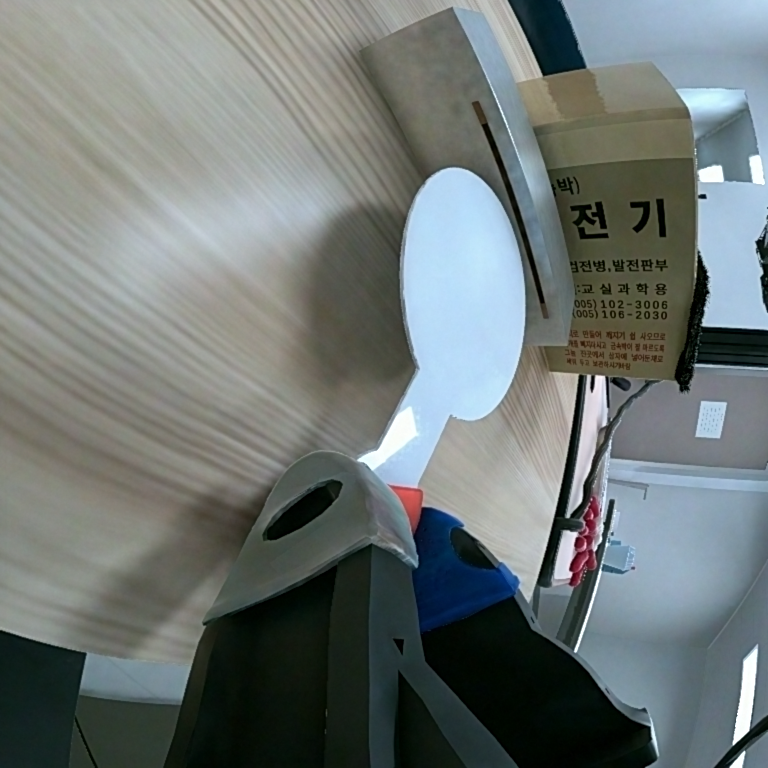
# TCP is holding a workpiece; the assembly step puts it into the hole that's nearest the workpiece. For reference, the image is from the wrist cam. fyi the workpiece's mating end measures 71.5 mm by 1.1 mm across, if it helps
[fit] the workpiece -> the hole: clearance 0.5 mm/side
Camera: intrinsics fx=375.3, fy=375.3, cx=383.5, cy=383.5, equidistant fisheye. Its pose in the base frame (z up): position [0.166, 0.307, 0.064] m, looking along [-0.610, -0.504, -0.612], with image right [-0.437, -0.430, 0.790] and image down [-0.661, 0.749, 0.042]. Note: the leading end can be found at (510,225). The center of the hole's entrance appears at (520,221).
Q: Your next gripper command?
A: Swing the workpiece's tail end 6° toward the camera, pivoting on its leading end. Move the workpiece 2.7 mm right and 1.7 mm toward the camera. Then slide it straight in.

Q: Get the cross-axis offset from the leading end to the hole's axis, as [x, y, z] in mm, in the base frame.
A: [-0.2, 0.0, 3.1]

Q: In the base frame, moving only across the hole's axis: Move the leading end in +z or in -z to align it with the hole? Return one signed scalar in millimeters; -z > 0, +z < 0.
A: -3.1

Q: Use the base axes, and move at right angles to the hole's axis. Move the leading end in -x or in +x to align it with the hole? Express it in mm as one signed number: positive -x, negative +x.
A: 0.2

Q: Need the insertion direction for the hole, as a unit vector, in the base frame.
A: [0.00, -1.00, 0.00]

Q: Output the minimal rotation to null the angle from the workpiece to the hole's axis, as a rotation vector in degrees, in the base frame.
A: [4, 0, -5]
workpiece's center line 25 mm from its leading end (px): (491,269)
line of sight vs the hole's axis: 28°
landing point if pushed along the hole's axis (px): (511,222)
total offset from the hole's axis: 3.1 mm
